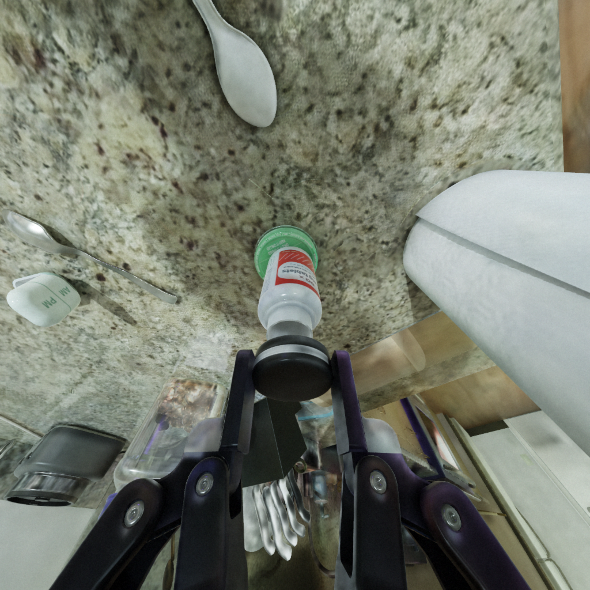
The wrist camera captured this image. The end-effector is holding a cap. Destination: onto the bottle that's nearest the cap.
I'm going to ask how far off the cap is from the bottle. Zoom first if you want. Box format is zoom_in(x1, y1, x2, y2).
zoom_in(220, 250, 380, 410)
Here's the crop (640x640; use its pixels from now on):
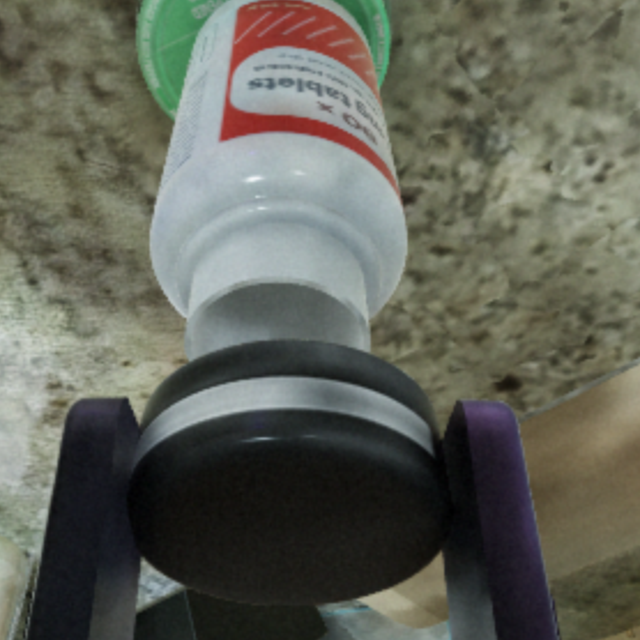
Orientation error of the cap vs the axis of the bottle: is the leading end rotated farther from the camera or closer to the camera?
Closer
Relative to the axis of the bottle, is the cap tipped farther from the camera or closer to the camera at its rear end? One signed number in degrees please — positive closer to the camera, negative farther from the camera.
-2
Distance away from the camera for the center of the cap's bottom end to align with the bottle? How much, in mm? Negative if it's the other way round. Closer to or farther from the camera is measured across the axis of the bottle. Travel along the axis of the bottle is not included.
9.9
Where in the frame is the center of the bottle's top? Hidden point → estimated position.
(277, 346)
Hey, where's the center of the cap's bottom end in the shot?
(289, 433)
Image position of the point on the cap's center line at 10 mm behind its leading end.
(289, 503)
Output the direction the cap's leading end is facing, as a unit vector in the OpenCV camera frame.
[0.00, -0.61, 0.79]
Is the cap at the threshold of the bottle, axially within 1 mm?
No
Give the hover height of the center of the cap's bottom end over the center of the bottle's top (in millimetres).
24.7 mm
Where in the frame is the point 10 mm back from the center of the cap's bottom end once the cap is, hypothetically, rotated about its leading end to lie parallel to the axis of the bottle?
(290, 501)
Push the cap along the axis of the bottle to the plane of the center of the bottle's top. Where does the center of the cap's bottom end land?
(289, 304)
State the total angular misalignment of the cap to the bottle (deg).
3 deg
